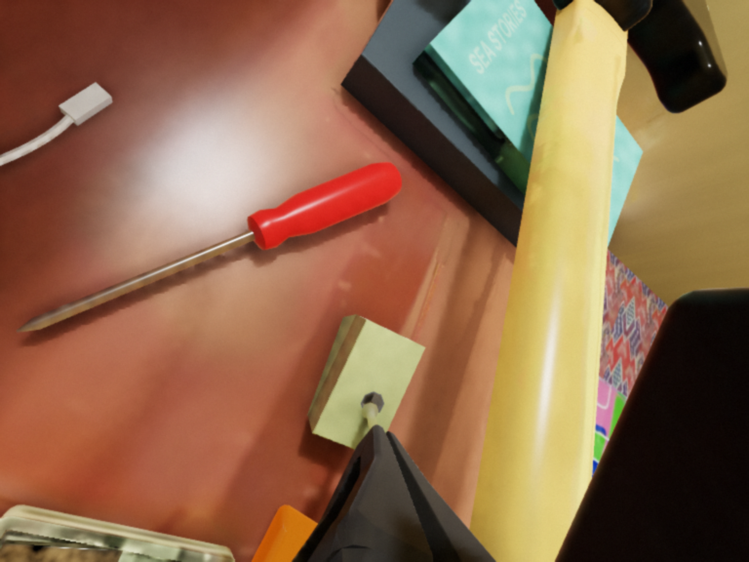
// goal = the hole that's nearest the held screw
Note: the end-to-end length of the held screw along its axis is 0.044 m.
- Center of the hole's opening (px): [372, 403]
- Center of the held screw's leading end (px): [369, 409]
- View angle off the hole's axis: 23°
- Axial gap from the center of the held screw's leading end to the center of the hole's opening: 0.7 mm
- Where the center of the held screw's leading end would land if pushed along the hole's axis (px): [369, 409]
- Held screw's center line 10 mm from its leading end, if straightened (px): [375, 417]
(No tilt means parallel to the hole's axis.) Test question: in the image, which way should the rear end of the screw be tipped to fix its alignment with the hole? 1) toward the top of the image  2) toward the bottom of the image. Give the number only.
1
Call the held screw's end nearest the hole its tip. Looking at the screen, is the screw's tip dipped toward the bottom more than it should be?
No
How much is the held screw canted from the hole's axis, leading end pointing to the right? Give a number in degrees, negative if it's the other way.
9
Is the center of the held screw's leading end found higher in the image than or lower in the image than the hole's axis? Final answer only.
Lower
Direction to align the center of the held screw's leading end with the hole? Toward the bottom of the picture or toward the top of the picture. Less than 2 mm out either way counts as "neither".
Up
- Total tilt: 10°
